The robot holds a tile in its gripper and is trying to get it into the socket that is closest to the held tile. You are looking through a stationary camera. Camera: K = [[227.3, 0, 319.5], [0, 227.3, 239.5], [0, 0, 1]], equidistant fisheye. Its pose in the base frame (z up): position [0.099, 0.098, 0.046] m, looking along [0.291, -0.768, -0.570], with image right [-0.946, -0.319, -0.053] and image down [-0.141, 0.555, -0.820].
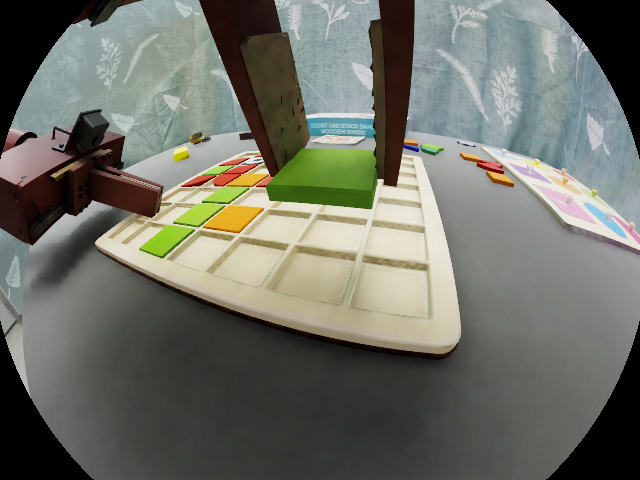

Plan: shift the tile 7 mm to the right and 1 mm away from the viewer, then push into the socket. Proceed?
No. That move goes the wrong way. Swing the tile's upper end 2.7 degrees to the right and 7.3 degrees away from the viewer, pivoting on its bottom. Move the tile 7 mm to the left and 1 mm away from the viewer. Then slide it straight in.
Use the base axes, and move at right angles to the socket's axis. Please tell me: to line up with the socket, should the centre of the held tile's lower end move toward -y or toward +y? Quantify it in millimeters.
+y, 2 mm
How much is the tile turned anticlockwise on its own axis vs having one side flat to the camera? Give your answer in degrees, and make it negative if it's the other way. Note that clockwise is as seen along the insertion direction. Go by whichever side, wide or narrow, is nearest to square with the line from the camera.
-16.6
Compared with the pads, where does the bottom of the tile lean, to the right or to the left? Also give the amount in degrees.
Right, 0.2 degrees
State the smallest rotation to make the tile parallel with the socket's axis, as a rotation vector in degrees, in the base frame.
[8, 0, 0]
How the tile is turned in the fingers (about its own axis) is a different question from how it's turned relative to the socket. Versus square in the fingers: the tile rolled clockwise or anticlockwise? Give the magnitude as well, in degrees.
Anticlockwise, 1.6 degrees
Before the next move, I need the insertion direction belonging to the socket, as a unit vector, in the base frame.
[0.00, 0.00, -1.00]
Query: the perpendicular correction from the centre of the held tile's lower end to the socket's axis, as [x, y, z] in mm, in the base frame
[6.9, 1.7, 0.0]
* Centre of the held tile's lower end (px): [330, 179]
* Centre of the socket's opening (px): [313, 270]
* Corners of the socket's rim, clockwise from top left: [294, 244], [357, 254], [339, 306], [264, 288]
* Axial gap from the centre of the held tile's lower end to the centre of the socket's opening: 35 mm
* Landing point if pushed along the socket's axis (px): [333, 271]
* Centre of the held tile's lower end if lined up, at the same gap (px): [305, 179]
